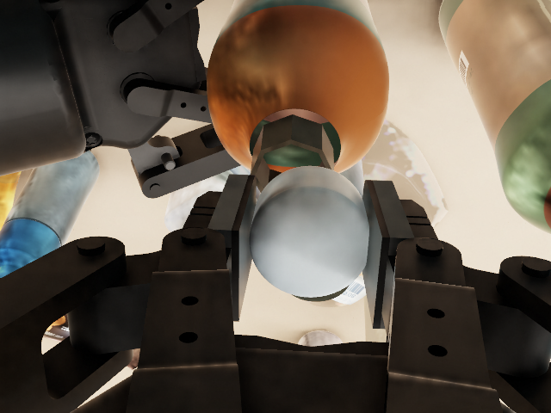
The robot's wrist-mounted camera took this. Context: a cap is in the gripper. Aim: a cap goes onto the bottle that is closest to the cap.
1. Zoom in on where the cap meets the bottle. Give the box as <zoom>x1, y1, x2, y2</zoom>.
<zoom>210, 80, 420, 290</zoom>
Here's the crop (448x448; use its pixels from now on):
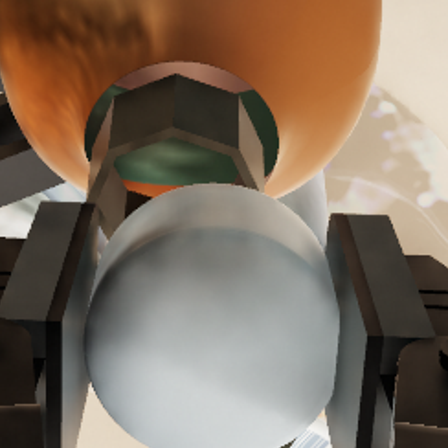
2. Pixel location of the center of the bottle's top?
[174, 202]
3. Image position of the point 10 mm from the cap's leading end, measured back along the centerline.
[213, 326]
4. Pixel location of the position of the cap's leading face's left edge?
[94, 290]
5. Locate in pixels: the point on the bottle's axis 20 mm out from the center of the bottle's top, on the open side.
[170, 298]
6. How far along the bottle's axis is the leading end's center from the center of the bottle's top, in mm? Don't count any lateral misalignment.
18.6 mm
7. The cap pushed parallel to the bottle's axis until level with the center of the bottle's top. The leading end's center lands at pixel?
[213, 204]
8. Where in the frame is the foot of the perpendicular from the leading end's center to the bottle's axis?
[171, 291]
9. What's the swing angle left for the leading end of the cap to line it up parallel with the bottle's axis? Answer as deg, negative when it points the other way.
0
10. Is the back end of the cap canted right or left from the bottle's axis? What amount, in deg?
0 deg
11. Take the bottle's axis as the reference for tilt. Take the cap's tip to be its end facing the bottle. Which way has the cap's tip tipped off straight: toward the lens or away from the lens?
Away from the lens, by 17°.
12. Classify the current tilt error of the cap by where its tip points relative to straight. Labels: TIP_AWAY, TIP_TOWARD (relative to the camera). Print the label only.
TIP_AWAY
